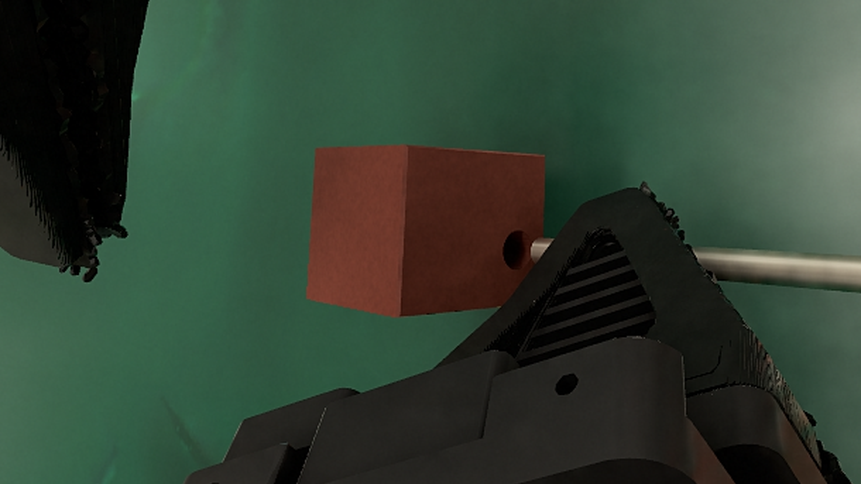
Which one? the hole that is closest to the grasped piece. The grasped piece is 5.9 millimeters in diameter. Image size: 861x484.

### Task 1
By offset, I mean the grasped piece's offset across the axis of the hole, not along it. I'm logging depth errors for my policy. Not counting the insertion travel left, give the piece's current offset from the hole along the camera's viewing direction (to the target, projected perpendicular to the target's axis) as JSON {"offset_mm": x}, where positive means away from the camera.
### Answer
{"offset_mm": 1.7}
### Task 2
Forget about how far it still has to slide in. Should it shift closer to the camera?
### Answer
Yes
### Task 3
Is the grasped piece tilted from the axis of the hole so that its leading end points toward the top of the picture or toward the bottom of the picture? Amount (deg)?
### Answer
down, 1.0°
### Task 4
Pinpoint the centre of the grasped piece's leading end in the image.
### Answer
(538, 251)
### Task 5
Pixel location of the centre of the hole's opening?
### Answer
(517, 250)
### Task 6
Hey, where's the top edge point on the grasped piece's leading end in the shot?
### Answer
(539, 237)
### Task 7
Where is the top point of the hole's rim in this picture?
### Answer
(519, 230)
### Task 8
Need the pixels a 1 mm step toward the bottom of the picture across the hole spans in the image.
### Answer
4.5
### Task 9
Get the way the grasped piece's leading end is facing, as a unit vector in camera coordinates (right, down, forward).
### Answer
[-0.73, 0.07, 0.68]
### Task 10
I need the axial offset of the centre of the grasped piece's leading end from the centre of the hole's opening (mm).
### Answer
4.8 mm
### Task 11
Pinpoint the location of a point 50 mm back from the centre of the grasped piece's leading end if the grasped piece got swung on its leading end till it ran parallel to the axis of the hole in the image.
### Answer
(730, 269)
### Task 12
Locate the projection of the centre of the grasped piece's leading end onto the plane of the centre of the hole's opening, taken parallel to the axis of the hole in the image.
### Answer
(523, 249)
